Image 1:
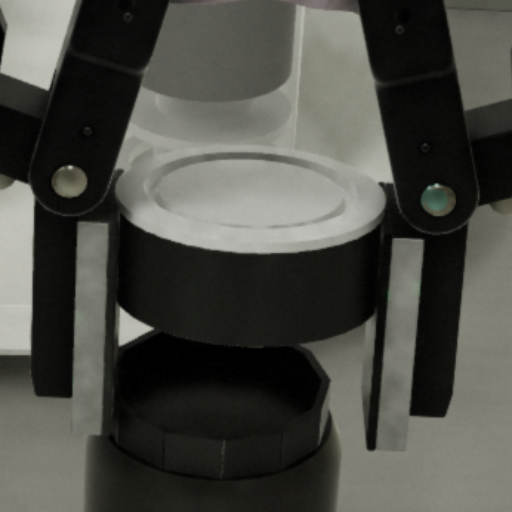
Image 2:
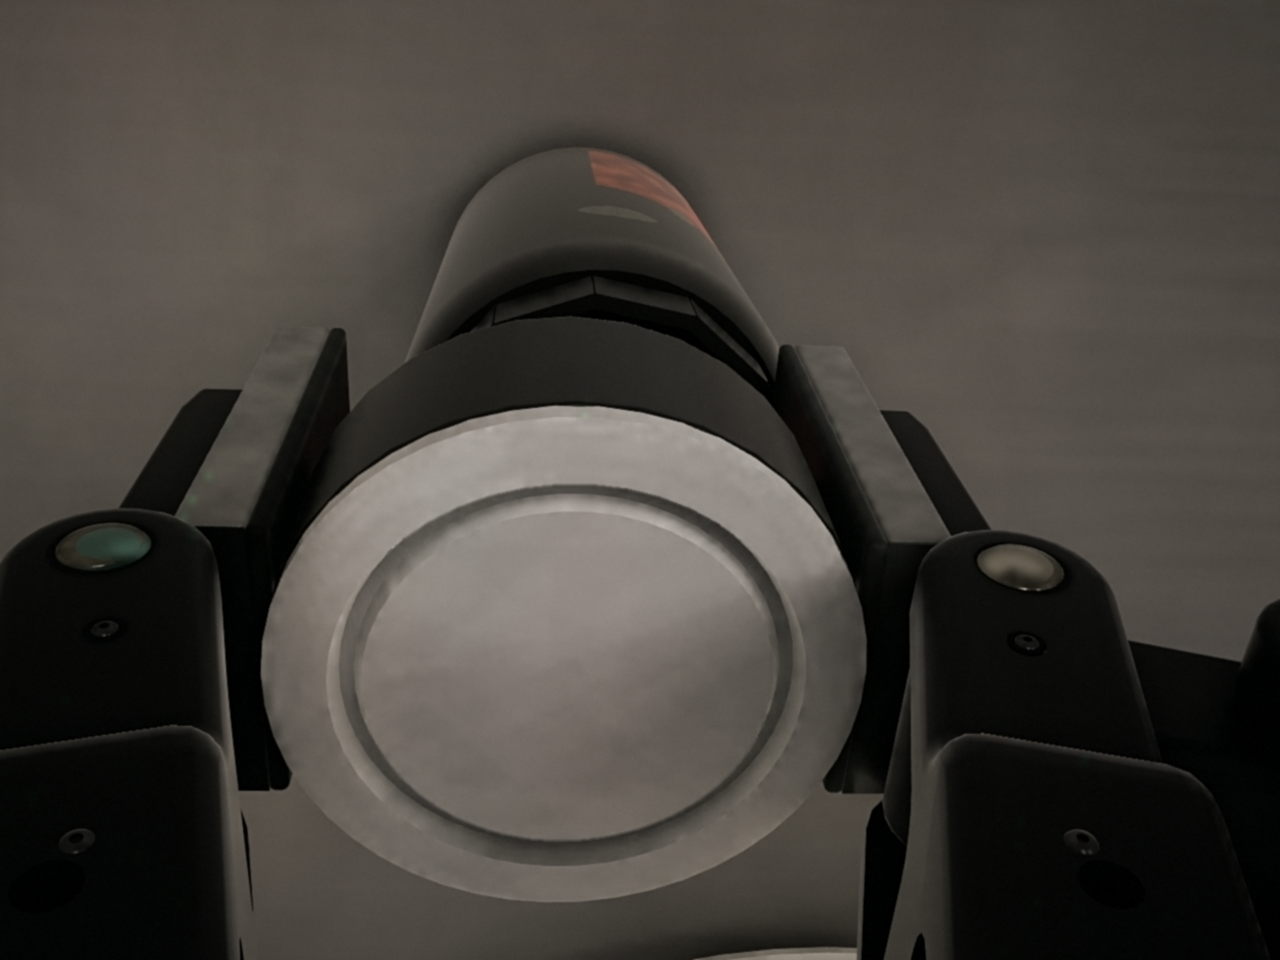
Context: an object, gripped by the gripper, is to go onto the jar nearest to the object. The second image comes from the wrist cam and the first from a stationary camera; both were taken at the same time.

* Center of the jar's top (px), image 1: (217, 378)
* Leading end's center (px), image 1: (245, 292)
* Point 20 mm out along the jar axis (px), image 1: (223, 267)
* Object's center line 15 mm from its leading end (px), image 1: (249, 201)
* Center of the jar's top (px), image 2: (601, 484)
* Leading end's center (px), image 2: (564, 558)
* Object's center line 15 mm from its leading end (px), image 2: (569, 674)
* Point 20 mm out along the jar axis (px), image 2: (611, 583)
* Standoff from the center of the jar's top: 0.0159 m
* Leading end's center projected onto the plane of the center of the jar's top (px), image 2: (562, 483)
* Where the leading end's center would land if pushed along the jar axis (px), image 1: (239, 379)
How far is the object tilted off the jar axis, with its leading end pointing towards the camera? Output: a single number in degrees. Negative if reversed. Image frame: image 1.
6.4
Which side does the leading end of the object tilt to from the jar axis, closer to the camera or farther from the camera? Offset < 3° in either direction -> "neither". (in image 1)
Closer
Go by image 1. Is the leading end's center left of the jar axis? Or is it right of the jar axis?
Right
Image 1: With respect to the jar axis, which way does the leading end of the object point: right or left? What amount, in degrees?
Right, 0.7°
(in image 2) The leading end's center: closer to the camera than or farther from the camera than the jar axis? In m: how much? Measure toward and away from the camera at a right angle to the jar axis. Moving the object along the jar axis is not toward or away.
Closer, 0.0004 m
